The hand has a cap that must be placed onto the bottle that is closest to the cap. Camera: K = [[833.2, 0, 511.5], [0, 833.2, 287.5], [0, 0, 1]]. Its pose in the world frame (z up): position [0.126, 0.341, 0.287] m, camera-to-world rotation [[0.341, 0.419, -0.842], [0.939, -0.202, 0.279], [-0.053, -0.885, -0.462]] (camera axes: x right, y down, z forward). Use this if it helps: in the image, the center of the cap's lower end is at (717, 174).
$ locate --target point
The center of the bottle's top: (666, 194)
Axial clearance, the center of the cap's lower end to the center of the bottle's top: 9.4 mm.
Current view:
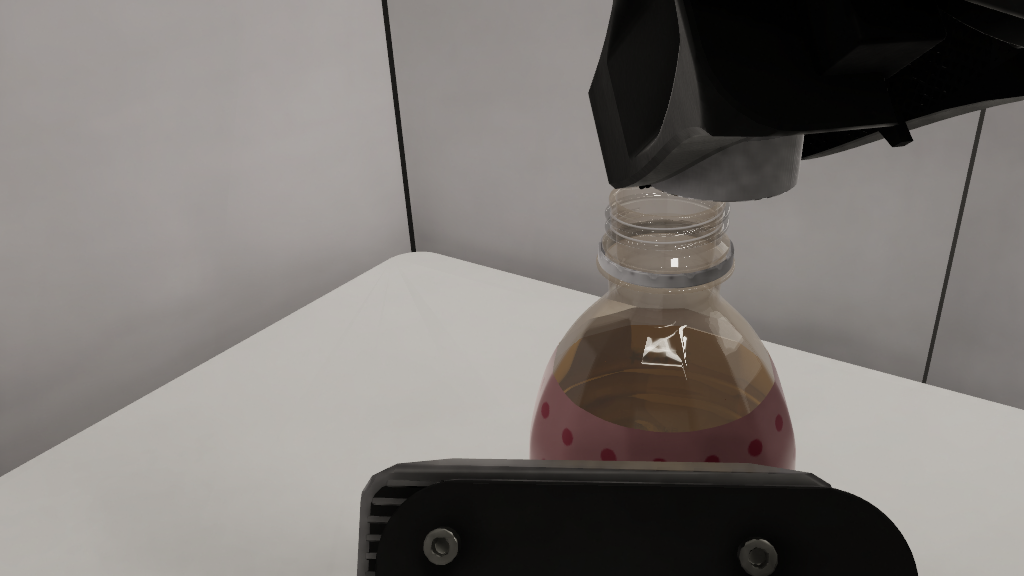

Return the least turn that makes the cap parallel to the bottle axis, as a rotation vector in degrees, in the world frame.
[1, 0, 0]
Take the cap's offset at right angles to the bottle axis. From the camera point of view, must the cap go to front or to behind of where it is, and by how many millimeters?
To behind, 12.7 mm
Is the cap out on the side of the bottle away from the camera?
No
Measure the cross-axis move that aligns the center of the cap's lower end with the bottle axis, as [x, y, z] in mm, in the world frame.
[-16.0, -1.9, 0.0]
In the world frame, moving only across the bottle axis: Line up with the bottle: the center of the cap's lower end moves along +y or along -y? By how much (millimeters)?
-y, 1.9 mm
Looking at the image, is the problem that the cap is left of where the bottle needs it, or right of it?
It's right of it.
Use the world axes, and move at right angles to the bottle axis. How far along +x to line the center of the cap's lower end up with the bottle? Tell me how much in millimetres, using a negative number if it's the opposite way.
-16.0
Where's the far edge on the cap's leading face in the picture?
(716, 151)
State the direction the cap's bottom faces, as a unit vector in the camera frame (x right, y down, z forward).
[0.03, 0.89, 0.45]
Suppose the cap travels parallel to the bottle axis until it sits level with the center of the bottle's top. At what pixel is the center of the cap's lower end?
(714, 219)
